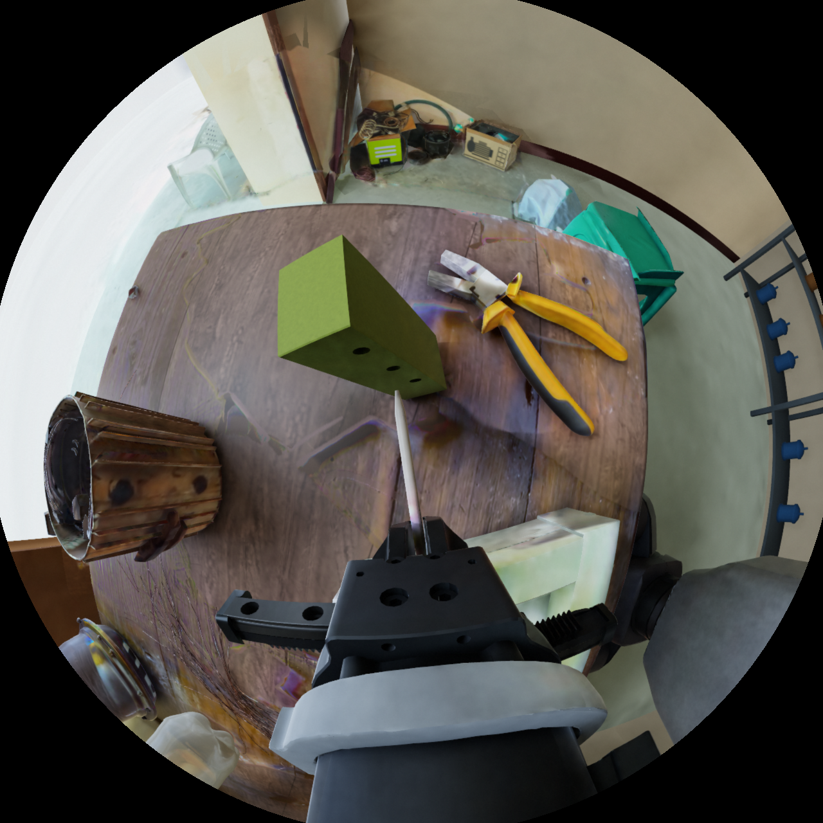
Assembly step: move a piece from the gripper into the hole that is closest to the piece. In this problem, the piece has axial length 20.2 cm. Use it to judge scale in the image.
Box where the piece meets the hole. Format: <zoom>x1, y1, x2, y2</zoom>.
<zoom>340, 340, 440, 440</zoom>
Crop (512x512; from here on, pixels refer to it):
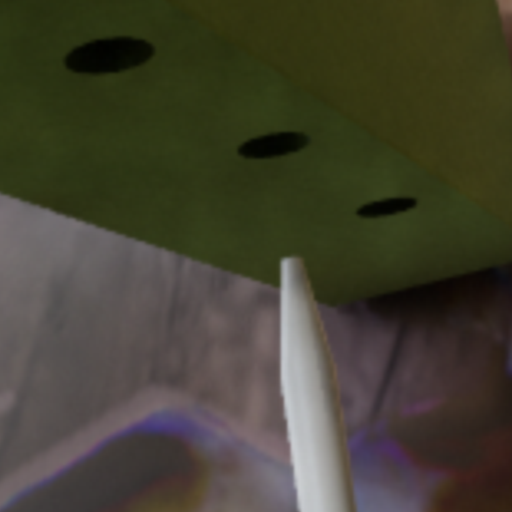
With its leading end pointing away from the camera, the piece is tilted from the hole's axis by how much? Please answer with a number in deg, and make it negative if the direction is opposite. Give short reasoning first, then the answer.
If it were straight, the piece would be seen about 76° from end-on
It's seen about 71° from end-on
Its rear end leans 76 - 71 = 5° towards the camera, so its leading end points away from the camera
Final answer: 5
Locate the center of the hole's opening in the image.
[274, 145]
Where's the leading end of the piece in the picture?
[291, 259]
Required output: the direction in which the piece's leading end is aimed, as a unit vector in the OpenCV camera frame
[-0.16, -0.96, 0.24]
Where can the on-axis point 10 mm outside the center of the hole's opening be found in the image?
[289, 237]
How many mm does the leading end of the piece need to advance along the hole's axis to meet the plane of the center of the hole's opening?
11.9 mm
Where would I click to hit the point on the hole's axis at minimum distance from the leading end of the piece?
[292, 255]
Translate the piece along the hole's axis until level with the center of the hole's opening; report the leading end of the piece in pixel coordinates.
[273, 150]
